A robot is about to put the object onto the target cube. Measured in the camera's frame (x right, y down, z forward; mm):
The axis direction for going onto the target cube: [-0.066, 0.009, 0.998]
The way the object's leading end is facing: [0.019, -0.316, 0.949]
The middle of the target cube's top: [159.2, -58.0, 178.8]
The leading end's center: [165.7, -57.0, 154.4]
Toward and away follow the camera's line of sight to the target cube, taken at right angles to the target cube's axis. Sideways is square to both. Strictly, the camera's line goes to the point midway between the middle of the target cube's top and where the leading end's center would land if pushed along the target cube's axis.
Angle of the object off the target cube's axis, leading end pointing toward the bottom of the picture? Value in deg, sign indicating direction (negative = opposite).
-16

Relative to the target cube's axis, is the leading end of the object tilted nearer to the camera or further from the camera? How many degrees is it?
Further, 11°

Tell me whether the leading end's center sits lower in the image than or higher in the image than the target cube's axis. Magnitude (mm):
Lower, 2.8 mm

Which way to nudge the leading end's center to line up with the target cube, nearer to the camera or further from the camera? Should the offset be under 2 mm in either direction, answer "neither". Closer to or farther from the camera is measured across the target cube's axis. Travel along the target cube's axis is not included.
Nearer
